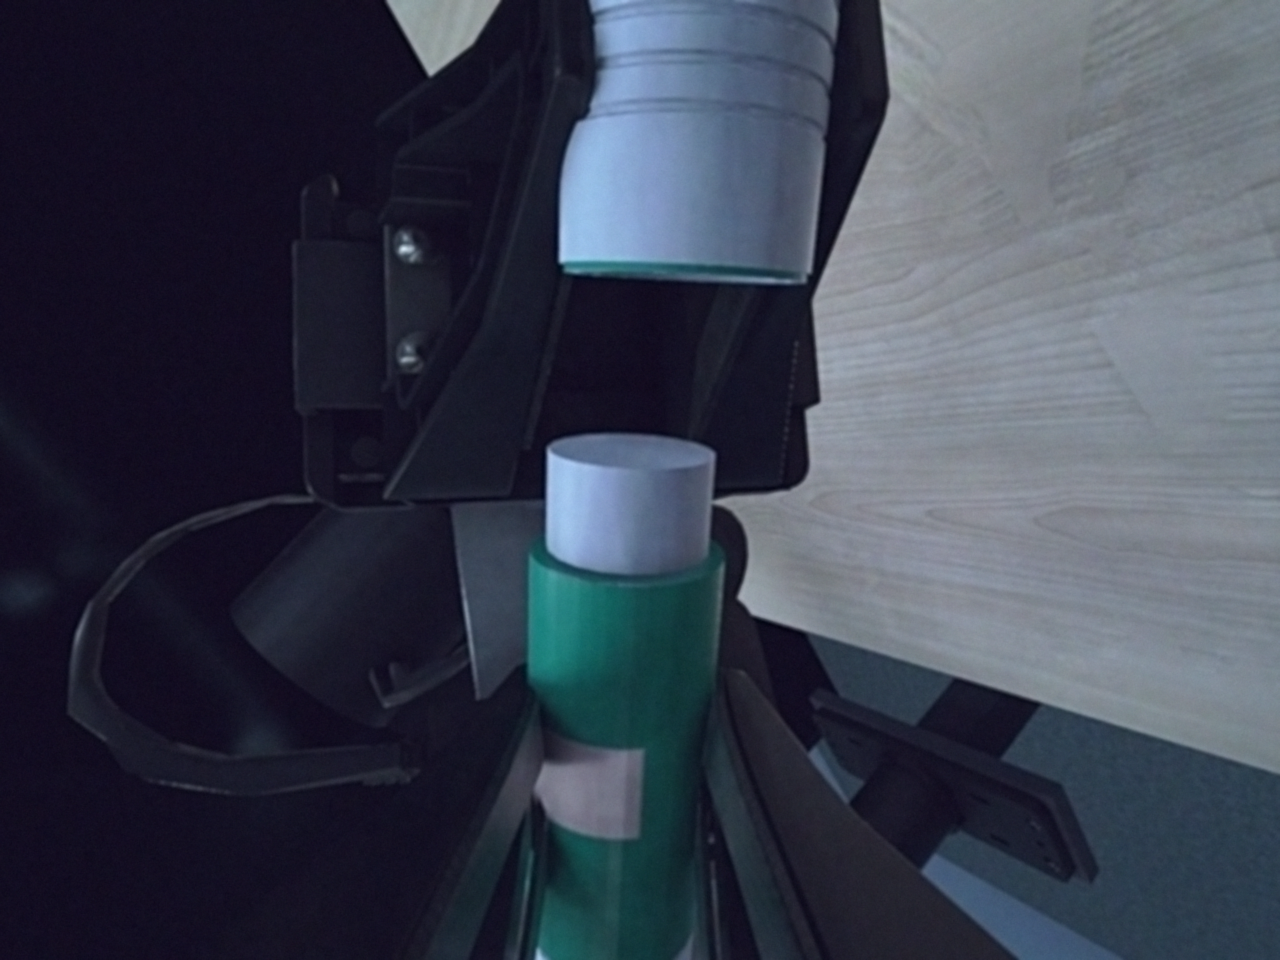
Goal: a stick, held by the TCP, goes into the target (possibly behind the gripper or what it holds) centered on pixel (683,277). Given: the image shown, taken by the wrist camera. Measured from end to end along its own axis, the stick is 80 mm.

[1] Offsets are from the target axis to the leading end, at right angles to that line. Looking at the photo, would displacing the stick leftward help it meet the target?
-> No
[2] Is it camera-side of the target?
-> No.
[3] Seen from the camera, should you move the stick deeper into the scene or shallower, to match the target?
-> Shallower
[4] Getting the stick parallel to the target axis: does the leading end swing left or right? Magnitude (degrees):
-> 0°
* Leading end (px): (632, 449)
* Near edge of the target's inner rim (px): (687, 273)
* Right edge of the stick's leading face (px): (715, 454)
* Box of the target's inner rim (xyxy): [577, 270, 790, 282]
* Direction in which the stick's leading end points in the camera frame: [0.05, -0.97, -0.24]
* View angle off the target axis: 89°
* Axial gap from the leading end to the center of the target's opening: 20 mm
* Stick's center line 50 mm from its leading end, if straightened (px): (615, 808)
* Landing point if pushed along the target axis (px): (639, 277)
